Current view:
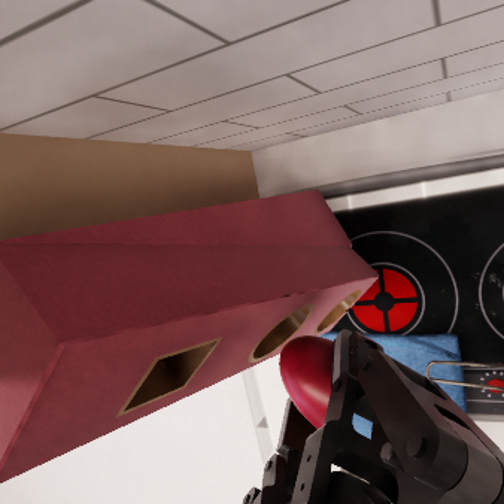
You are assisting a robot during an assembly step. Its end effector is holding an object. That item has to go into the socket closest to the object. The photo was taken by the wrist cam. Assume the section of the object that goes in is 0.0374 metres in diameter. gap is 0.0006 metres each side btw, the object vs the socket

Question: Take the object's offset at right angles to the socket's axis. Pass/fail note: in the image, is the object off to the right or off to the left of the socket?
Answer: Off to the left
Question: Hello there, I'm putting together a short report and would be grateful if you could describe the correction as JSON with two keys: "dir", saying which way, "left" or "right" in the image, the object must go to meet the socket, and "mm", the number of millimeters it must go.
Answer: {"dir": "right", "mm": 2.3}
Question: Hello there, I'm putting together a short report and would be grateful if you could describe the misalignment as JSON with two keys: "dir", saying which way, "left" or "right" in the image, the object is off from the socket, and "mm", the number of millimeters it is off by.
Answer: {"dir": "left", "mm": 2.3}
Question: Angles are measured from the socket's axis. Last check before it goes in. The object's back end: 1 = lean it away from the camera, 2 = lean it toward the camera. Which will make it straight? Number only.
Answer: 2
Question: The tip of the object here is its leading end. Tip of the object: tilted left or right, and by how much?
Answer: Left by 6°
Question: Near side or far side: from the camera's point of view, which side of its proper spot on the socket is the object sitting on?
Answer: Near side
